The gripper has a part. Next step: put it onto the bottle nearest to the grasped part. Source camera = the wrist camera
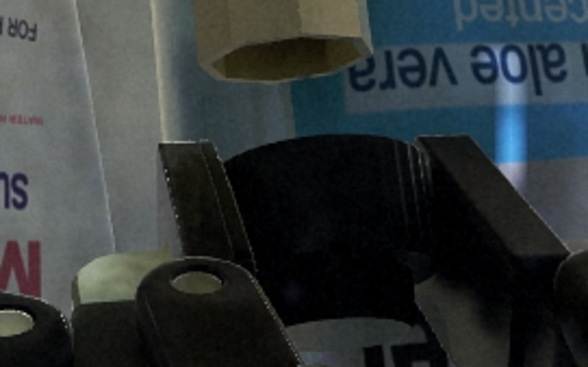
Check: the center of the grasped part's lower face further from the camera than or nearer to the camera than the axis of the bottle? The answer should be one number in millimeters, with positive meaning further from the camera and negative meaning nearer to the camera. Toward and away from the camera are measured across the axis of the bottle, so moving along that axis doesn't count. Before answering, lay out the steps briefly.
Leading end at (315, 172), bottle at (286, 60)
Gap along the axis ≈ 14.6 mm
Pushed straight on, it lands at (303, 61)
Its miss has a component of 2.9 px further from the camera
Scale that way ≈ 2.18 px/mm
Offset = 2.9 / 2.18 = 1.3 mm
Final answer: +1.3

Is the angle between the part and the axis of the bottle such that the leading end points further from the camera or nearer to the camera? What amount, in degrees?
Further, 8°
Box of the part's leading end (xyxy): [206, 131, 427, 208]
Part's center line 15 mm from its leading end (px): (330, 289)
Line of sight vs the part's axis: 71°
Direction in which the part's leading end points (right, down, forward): [-0.04, -0.92, 0.40]
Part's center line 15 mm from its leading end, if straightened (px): (328, 293)
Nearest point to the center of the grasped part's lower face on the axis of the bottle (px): (298, 172)
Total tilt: 8°
